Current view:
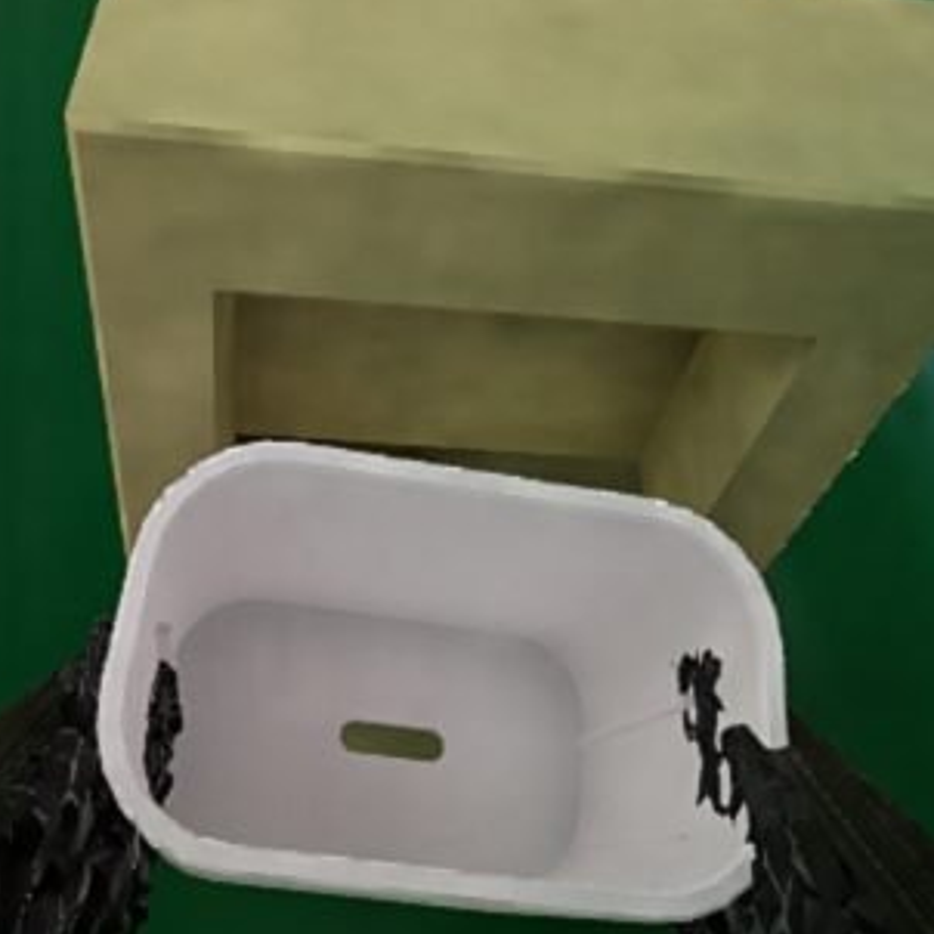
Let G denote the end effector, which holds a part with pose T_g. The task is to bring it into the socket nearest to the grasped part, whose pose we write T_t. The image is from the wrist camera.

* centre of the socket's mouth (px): [477, 467]
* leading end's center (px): [427, 547]
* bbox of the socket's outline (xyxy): [212, 289, 819, 589]
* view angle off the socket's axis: 58.6 deg
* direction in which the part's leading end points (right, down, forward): [0.10, -0.87, 0.49]
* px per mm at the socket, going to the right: 11.2
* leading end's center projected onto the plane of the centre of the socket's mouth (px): [427, 477]

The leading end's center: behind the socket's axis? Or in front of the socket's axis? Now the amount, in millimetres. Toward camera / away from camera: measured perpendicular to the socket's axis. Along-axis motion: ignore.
2 mm behind

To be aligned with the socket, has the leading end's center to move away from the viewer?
no

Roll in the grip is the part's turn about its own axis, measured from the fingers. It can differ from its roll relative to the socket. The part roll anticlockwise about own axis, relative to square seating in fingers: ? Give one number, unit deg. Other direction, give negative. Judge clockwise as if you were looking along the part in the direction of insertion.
-9.3

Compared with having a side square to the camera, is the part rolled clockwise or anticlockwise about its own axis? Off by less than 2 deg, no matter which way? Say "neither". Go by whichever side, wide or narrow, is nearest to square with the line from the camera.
clockwise

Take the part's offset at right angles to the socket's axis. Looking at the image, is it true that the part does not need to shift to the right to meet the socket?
No

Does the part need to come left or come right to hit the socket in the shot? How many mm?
Right, 5 mm

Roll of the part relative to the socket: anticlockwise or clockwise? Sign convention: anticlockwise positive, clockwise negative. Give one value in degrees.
-3.3

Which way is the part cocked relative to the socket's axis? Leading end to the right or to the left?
right

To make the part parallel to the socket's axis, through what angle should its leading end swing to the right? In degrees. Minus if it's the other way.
-6.6

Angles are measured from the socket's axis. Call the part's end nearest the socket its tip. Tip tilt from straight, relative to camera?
11.5° toward the camera.

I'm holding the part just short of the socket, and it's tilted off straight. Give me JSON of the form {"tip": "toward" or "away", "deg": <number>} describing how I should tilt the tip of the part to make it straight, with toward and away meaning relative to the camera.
{"tip": "away", "deg": 11.5}
